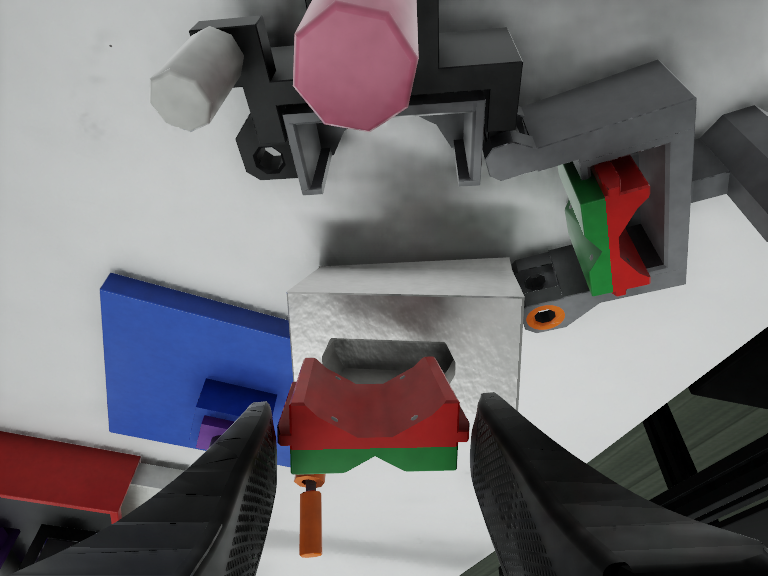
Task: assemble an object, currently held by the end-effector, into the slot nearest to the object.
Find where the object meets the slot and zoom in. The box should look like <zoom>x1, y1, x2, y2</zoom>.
<zoom>210, 230, 510, 530</zoom>
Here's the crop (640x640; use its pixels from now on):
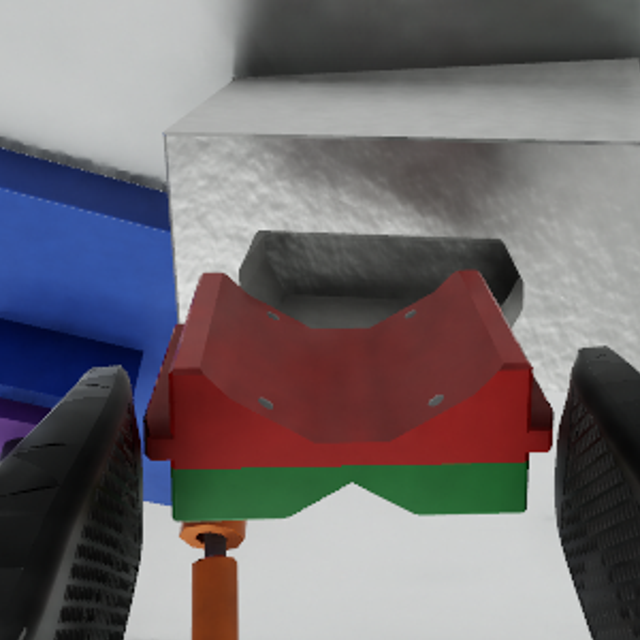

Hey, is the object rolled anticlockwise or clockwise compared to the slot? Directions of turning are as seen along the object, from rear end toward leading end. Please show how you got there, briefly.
Across its leading end, its midline runs from [181, 332] to [497, 328]
Matched to the slot, that would run from [181, 336] to [497, 323]
So it's rolled about 2° clockwise
Answer: Clockwise

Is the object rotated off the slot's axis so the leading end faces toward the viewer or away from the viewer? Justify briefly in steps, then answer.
Leading end at [340, 330]
30 mm back along its center line: [350, 421]
If it were straight, that would be at [295, 440]
The difference has a component of 33.8 px toward the viewer
At about 7.1 px/mm, that's 33.8 / 7.1 = 4.8 mm
Its rear end leans asin(4.8 / 30) = 9° that way, so its leading end points away from the viewer
Answer: Away

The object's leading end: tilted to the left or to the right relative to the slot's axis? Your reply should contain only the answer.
Left

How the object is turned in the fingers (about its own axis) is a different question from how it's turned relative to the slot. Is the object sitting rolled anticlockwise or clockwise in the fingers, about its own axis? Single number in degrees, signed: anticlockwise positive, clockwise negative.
-1

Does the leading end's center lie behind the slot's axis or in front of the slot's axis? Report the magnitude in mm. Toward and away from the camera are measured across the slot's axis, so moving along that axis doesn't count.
2.4 mm in front

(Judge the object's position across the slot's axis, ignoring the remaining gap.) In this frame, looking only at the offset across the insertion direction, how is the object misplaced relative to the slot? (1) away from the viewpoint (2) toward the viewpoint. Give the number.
2

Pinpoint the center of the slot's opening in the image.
[378, 289]

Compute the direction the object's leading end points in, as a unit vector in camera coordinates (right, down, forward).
[-0.07, -0.17, 0.98]

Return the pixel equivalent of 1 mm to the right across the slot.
5.8

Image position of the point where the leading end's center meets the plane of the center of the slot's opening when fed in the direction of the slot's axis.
[365, 270]
